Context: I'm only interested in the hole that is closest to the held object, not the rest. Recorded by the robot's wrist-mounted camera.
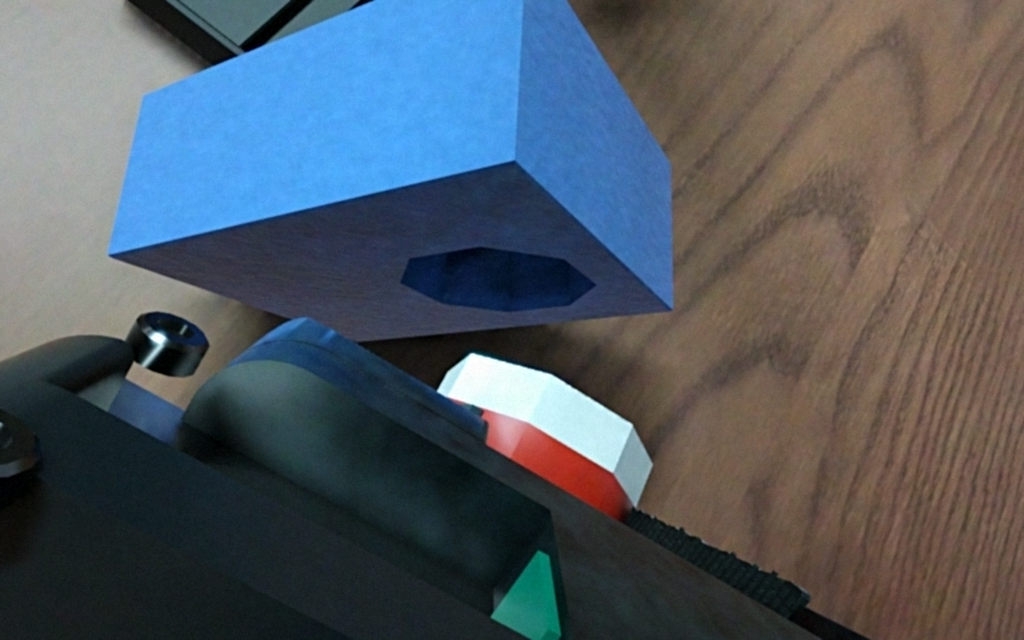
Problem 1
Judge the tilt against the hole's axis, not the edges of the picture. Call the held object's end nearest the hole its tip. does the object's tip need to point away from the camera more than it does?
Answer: no
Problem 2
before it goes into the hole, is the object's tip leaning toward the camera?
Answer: no
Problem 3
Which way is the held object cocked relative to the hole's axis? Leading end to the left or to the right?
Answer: Right
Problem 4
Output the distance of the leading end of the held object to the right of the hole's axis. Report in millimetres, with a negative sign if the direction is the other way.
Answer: 12
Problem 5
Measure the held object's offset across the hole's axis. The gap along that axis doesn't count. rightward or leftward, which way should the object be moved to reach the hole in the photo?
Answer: leftward
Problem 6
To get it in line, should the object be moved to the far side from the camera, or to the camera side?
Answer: To the far side from the camera, 13 mm.
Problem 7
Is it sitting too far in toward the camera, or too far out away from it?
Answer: Too far in toward the camera
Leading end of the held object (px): [547, 415]
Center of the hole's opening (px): [496, 284]
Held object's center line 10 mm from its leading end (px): [525, 461]
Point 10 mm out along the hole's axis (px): [494, 327]
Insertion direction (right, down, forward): [0.05, -0.96, 0.27]
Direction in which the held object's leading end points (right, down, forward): [0.43, -0.81, 0.39]
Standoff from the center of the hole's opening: 31 mm
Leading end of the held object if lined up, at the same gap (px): [488, 420]
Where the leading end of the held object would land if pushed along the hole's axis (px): [552, 266]
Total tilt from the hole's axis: 25°
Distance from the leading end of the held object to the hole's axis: 18 mm
